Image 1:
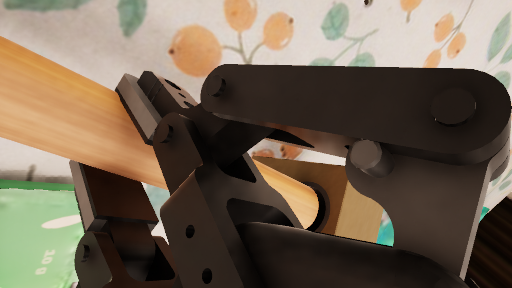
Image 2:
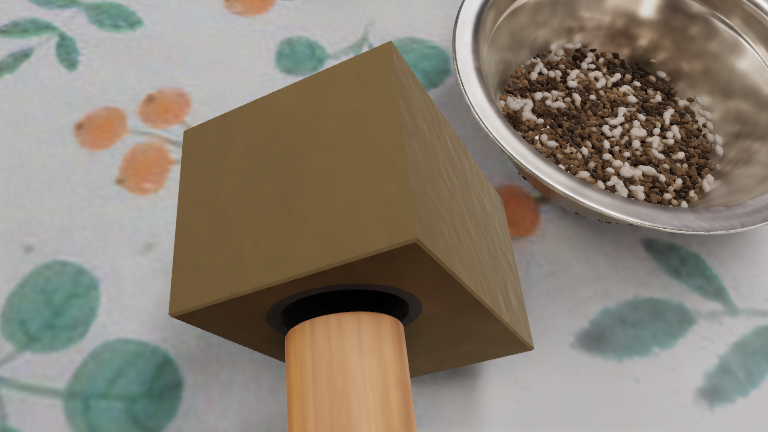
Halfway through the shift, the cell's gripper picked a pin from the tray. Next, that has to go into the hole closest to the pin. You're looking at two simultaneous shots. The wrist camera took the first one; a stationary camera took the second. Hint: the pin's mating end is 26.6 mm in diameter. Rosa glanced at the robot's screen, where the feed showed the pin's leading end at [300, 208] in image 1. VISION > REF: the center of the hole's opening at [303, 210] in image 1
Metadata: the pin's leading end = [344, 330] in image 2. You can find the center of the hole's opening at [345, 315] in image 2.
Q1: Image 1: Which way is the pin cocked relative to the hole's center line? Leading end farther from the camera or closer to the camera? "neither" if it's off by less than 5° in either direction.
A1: neither

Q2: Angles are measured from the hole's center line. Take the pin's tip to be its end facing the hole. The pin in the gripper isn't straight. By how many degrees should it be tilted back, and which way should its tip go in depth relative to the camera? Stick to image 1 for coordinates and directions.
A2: 2°, tip away from the camera

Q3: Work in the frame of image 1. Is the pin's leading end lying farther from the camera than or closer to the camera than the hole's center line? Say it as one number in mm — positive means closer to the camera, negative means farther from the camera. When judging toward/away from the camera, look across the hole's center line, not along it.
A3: 0

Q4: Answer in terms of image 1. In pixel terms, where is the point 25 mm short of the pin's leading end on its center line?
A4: [271, 196]

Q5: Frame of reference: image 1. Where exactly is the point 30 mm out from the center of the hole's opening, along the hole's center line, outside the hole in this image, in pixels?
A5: [270, 196]

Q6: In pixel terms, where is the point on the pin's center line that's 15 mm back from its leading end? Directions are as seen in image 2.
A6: [350, 399]

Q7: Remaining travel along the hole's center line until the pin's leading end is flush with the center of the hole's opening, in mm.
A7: 3 mm

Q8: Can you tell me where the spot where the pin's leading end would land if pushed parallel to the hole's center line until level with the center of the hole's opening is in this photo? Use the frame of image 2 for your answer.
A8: [343, 316]

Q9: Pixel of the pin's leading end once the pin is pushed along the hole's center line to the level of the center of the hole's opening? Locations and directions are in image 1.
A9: [303, 209]
